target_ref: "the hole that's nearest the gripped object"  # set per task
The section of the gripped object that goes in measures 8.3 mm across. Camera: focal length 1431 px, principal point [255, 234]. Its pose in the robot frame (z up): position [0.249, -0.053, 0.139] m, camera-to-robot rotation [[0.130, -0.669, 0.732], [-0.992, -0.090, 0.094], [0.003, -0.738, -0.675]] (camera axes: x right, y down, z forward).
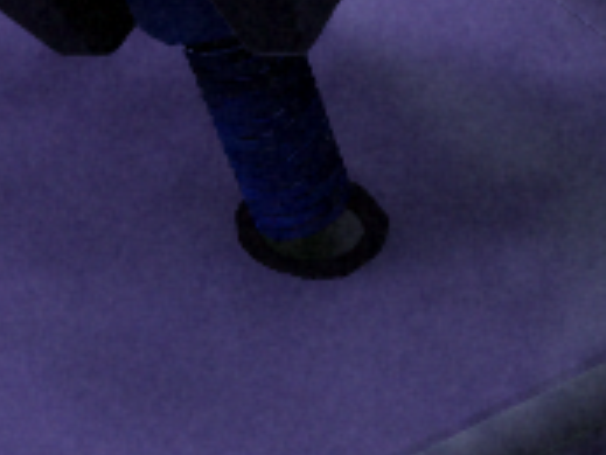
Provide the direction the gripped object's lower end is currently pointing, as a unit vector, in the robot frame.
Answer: [0.00, -0.30, -0.95]

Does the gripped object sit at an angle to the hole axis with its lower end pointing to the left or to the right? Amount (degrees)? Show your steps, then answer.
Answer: Lower end at [302, 204]
10 mm back along its center line: [265, 105]
If it were straight, that would be at [305, 103]
The difference has a component of 40.5 px to the left
At about 13.4 px/mm, that's 40.5 / 13.4 = 3.0 mm
Its top leans asin(3.0 / 10) = 17° that way, so its lower end points to the right
=> right, 17°

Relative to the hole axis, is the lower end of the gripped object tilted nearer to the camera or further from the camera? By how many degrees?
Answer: nearer, 1°

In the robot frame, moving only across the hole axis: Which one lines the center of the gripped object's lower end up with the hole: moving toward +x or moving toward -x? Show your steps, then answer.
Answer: Move to the right ≈ 0.7 mm, along [0.08, -1.00, 0.00]
Move further from the camera ≈ 2.6 mm, along [1.00, 0.08, 0.00]
x: 0.7 × 0.08 + 2.6 × 1.0 = 2.7 mm
=> +x

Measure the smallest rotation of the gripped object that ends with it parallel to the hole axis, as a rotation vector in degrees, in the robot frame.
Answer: [18, 0, 0]

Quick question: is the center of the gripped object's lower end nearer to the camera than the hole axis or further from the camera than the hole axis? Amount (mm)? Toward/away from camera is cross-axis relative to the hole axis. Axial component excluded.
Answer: nearer, 2.6 mm

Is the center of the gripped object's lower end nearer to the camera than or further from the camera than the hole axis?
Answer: nearer

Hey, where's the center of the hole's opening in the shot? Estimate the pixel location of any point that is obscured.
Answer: [311, 223]

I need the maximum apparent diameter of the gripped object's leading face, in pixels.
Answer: 106 px

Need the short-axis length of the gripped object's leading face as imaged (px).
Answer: 64 px

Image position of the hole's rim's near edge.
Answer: [309, 260]

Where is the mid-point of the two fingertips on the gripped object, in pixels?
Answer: [192, 29]

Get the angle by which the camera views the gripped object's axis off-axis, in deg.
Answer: 52°

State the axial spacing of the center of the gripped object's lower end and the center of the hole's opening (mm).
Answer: 4.3 mm

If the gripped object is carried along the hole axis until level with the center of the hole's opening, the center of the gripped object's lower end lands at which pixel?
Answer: [301, 245]
